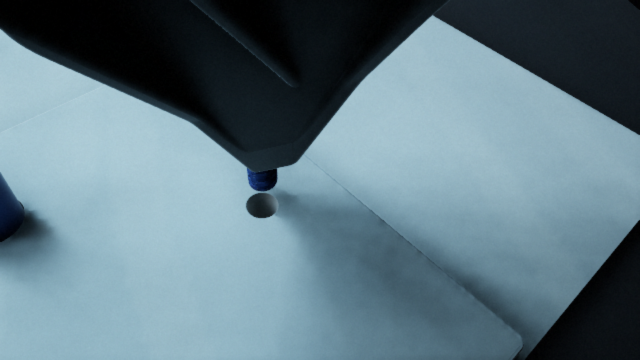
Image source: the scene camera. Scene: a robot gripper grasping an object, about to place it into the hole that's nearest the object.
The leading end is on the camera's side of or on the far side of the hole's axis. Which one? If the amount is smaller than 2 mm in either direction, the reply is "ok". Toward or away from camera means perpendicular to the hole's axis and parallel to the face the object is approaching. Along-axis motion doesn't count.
Far side
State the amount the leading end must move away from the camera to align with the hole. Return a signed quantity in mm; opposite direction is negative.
-4
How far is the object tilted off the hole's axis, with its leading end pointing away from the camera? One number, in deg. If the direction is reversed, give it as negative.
+7
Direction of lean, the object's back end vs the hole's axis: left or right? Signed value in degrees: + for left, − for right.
+1
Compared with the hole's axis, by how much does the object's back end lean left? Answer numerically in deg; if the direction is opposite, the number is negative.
+1
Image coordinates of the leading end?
(262,179)
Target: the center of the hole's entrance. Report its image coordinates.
(262,205)
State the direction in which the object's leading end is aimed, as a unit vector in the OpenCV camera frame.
[-0.05, 0.53, 0.85]
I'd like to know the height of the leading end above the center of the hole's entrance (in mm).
7 mm
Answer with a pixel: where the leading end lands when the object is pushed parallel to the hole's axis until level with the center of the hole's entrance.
(263,193)
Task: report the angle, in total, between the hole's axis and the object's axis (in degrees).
8°
